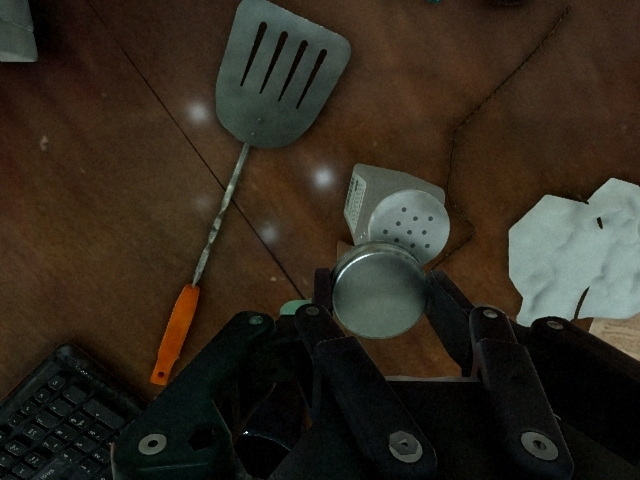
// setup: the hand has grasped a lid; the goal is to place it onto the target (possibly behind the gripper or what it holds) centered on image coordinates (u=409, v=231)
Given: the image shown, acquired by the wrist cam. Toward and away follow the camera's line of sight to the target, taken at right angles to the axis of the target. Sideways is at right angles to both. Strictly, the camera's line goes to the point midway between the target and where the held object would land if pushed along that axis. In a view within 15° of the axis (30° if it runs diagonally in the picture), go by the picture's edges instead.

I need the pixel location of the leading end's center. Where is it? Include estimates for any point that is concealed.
[376, 285]
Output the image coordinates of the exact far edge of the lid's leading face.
[399, 322]
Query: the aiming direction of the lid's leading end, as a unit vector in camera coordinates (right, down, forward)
[-0.01, -0.31, 0.95]
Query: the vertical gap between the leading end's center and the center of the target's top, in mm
14.6 mm
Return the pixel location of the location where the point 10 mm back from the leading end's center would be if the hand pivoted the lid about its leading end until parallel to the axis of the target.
[380, 295]
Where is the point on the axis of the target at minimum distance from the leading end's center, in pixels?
[417, 239]
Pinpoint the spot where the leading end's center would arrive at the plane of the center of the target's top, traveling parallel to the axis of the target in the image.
[372, 273]
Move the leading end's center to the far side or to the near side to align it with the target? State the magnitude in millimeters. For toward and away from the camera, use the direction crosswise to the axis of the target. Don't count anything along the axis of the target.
Near side, 9.7 mm
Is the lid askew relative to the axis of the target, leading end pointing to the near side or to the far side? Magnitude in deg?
Near side, 1.1 degrees
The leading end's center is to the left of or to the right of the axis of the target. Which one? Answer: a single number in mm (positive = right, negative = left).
-26.4
